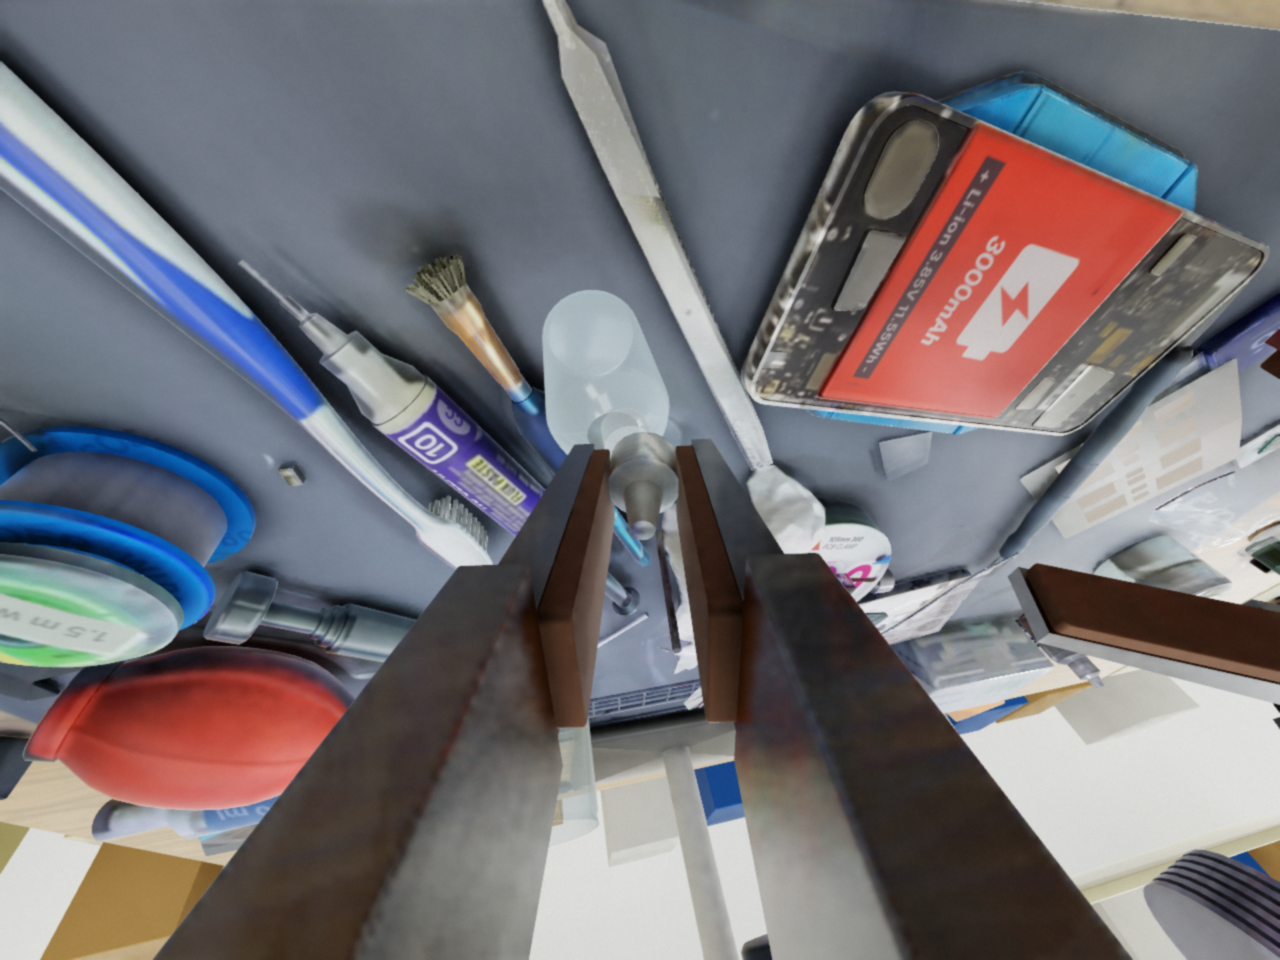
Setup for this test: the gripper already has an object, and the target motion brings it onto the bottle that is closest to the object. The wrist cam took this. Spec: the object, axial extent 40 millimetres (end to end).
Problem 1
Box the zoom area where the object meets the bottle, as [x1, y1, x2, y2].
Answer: [550, 370, 760, 580]
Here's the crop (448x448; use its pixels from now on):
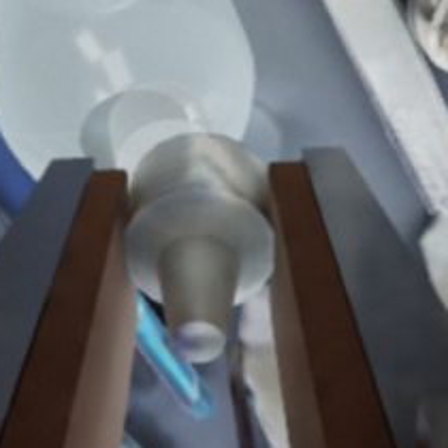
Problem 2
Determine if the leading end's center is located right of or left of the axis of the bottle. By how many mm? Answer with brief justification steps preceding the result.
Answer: Leading end at (200, 193), bottle at (167, 161)
Gap along the axis ≈ 4.7 mm
Pushed straight on, it lands at (190, 162)
Its miss has a component of 22.1 px right
Scale that way ≈ 10.62 px/mm
Offset = 22.1 / 10.62 = 2.1 mm
Final answer: 2.1 mm right
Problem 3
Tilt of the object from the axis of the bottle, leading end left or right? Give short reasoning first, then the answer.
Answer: Leading end at (200, 193)
20 mm back along its center line: (197, 344)
If it were straight, that would be at (253, 365)
The difference has a component of 48.1 px left
At about 13.42 px/mm, that's 48.1 / 13.42 = 3.6 mm
Its rear end leans asin(3.6 / 20) = 10° that way, so its leading end points right
Final answer: right
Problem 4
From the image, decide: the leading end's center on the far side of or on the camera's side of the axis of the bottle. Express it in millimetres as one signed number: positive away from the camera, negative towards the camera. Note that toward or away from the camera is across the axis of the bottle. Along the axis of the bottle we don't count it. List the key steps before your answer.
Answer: Leading end at (200, 193), bottle at (167, 161)
Gap along the axis ≈ 4.7 mm
Pushed straight on, it lands at (190, 162)
Its miss has a component of 7.5 px away from the camera
Scale that way ≈ 8.13 px/mm
Offset = 7.5 / 8.13 = 0.9 mm
Final answer: 0.9
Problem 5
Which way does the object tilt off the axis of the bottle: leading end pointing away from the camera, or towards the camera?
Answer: away
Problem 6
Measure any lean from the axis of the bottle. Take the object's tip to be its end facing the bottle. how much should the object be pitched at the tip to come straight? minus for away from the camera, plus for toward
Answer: +10°
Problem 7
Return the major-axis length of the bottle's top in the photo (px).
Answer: 103
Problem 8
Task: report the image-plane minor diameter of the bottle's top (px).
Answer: 79
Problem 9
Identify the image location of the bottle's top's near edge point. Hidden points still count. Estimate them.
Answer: (155, 121)
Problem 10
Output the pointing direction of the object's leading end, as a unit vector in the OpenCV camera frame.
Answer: [0.02, -0.59, 0.81]
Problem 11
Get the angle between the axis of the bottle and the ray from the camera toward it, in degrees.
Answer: 40
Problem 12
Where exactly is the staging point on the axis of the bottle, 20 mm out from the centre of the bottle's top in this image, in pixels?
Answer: (212, 319)
